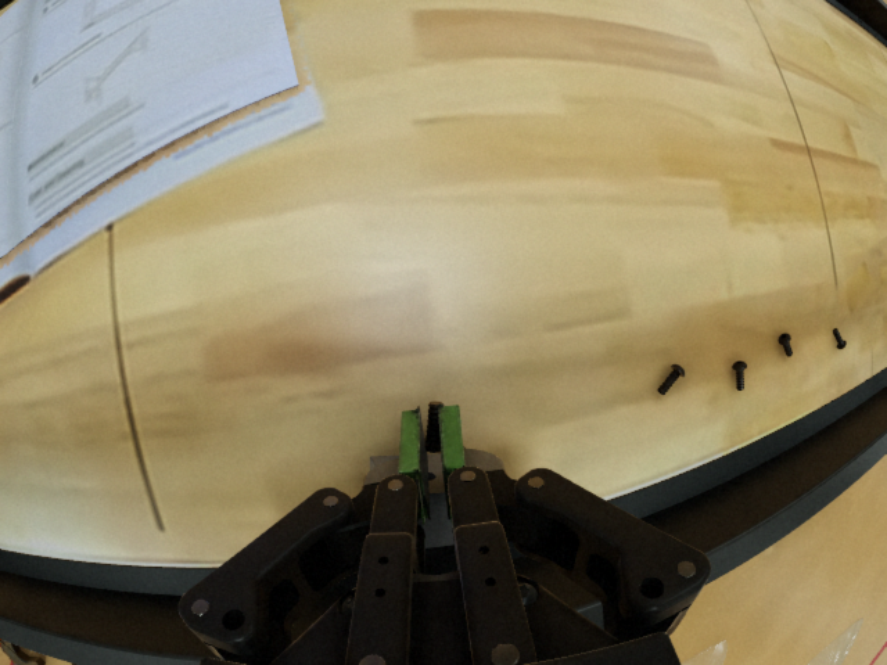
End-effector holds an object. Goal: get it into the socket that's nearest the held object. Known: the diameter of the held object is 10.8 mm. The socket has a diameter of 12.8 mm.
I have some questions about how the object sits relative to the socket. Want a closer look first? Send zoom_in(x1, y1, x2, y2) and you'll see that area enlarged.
zoom_in(380, 370, 550, 540)
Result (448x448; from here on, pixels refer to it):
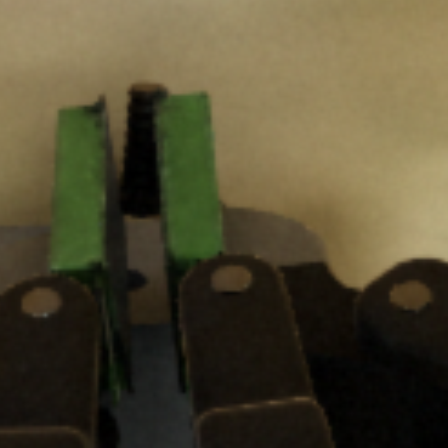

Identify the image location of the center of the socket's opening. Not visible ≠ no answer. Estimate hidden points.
(107, 279)

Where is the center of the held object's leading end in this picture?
(138, 211)

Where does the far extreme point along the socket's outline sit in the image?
(108, 266)

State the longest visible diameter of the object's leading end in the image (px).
63 px

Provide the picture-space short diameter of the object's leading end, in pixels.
24 px

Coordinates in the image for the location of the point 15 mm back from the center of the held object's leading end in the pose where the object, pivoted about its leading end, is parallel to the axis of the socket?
(142, 113)

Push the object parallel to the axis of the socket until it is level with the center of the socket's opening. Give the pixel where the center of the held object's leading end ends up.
(134, 296)

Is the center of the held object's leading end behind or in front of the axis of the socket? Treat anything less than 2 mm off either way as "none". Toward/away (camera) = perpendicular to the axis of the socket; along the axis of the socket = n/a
In front

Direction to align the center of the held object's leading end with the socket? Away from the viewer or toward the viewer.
Away

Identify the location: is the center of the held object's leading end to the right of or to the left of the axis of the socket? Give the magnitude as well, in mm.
Right, 4.2 mm

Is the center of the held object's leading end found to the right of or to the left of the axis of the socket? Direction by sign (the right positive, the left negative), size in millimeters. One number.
+4.2

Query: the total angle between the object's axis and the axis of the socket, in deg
7°
